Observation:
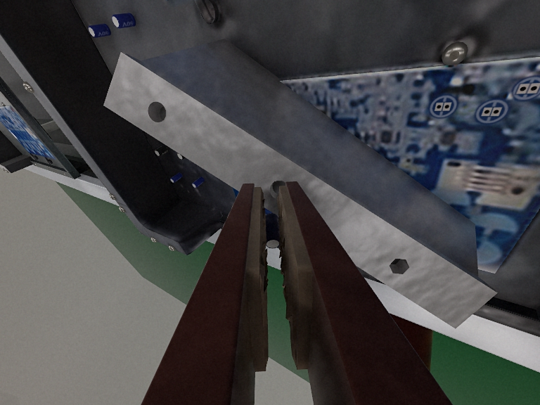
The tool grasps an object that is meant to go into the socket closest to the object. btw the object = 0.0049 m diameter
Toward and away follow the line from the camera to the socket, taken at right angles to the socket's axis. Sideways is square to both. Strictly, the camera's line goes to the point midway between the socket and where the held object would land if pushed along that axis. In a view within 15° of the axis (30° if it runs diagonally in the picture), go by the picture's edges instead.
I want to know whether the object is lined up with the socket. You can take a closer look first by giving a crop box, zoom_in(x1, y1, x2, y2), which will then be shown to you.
zoom_in(220, 160, 330, 270)
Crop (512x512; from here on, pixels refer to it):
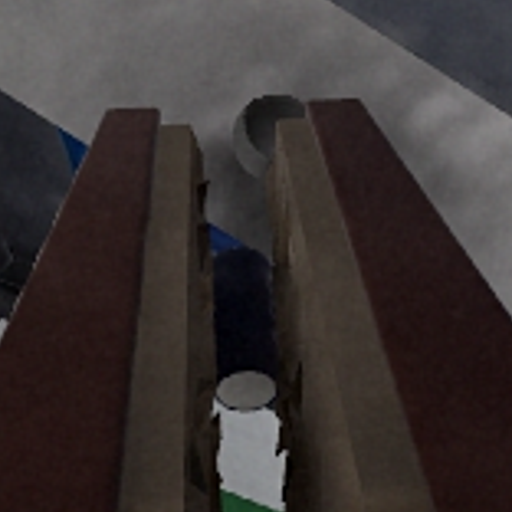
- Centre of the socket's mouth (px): [276, 138]
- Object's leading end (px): [239, 267]
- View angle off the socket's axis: 13°
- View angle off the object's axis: 45°
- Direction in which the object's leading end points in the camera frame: [-0.04, -0.65, 0.75]

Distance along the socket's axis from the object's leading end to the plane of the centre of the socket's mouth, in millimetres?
Unclear when looking along the axis: probably 2 to 13 mm. A look from the side would settle it.
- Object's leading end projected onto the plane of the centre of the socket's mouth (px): [249, 242]

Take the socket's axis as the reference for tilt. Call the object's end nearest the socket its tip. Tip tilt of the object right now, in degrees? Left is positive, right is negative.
+19°

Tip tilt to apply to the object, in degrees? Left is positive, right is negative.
-19°

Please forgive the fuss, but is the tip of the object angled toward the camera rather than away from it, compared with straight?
Yes

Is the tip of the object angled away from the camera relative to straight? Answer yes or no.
no

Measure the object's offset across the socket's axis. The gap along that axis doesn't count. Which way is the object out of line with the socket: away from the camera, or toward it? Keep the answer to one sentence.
It is out of line away from the camera.
